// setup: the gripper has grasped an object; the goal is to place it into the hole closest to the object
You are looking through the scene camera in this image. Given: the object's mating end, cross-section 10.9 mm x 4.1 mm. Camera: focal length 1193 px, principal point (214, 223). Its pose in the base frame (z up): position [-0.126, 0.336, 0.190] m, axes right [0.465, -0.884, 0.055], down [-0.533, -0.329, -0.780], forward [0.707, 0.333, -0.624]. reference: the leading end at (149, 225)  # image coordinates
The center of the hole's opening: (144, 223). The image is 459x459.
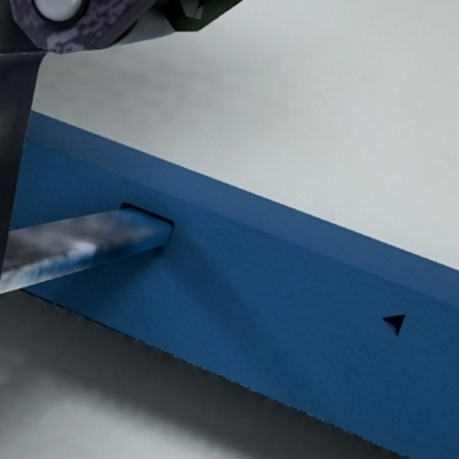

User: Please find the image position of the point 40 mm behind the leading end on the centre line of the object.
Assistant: (36, 255)

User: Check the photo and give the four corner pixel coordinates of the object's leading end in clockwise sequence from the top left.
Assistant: (129, 205), (175, 225), (169, 244), (123, 225)

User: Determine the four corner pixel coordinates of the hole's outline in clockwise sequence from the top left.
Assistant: (121, 200), (175, 221), (168, 246), (114, 224)

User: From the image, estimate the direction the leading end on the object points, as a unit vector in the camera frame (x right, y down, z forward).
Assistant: [0.39, -0.12, 0.91]

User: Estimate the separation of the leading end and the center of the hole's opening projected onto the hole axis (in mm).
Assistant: 2 mm

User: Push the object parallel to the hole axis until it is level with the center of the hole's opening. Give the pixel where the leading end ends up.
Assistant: (153, 224)

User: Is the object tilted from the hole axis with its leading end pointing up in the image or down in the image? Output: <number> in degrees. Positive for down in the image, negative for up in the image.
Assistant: -1

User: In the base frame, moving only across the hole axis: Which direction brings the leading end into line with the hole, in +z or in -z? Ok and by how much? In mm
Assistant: 0 mm

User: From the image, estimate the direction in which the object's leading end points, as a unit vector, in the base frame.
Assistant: [0.89, 0.00, -0.46]

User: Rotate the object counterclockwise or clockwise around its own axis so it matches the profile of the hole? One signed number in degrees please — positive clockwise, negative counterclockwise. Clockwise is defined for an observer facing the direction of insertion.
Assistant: -1

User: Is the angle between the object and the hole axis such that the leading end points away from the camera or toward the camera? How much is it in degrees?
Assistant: toward, 1 degree

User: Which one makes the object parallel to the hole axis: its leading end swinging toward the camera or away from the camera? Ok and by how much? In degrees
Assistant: away, 1 degree

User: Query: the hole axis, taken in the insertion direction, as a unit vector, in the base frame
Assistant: [0.88, 0.00, -0.47]

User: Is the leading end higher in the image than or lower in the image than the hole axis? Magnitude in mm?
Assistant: lower, 1 mm

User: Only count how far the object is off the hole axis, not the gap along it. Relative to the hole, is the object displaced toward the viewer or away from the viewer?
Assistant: Toward the viewer

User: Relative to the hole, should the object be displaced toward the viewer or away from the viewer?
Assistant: Away from the viewer

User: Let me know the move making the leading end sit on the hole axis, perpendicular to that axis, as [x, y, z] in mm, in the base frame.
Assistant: [-0.2, 1.7, -0.4]
